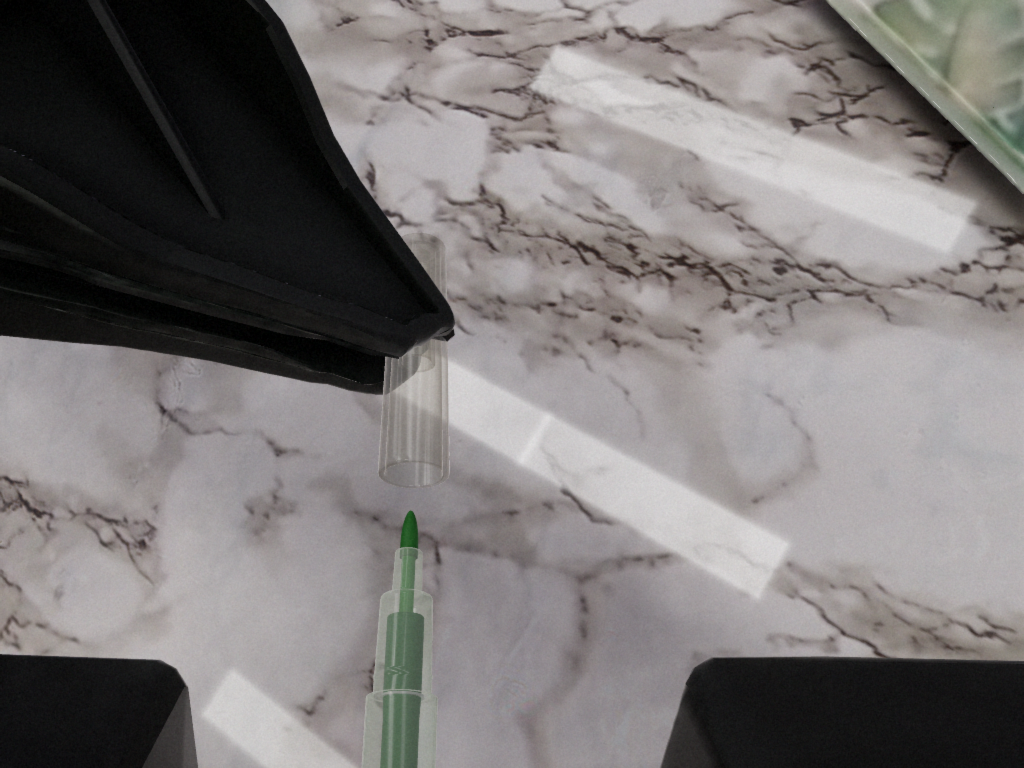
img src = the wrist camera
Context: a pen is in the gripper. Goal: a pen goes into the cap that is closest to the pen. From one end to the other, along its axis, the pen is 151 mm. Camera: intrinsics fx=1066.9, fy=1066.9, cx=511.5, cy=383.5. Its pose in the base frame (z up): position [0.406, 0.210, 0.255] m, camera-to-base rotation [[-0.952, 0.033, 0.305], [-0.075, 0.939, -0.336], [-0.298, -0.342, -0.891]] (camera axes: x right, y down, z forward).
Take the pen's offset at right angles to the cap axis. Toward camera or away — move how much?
3 mm toward the camera.
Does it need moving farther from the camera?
No.
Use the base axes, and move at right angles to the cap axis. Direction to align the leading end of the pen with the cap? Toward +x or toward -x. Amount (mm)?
1 mm -x
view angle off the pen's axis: 68 degrees
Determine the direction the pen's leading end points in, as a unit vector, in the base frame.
[0.12, -0.99, -0.12]
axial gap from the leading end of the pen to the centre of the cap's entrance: 4 mm
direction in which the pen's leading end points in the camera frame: [0.00, -0.88, 0.48]
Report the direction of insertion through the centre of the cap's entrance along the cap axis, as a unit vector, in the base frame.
[0.14, -0.98, -0.11]
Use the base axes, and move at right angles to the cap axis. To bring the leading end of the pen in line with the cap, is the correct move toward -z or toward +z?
+z
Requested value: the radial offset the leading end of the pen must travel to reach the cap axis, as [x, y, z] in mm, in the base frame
[-1.4, -0.5, 2.8]
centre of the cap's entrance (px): (413, 474)
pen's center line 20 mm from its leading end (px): (404, 645)
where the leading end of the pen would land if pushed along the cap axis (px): (411, 483)
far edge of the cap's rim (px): (413, 486)
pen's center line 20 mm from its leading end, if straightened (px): (407, 645)
